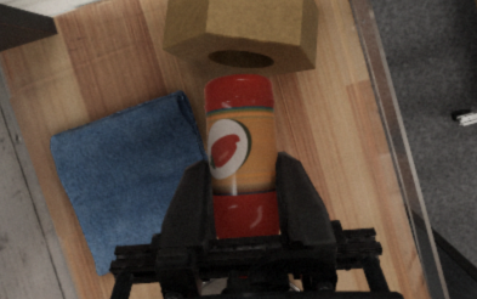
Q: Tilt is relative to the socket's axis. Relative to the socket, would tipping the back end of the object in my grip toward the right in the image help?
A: No
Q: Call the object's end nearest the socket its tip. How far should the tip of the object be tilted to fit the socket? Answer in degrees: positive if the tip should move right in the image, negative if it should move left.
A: +9°
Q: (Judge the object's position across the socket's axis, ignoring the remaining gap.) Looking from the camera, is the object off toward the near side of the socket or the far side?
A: Near side
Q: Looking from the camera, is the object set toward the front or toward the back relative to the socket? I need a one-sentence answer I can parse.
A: It is set toward the front.
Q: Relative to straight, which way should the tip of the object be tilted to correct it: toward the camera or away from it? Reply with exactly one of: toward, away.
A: toward
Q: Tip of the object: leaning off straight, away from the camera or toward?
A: Away
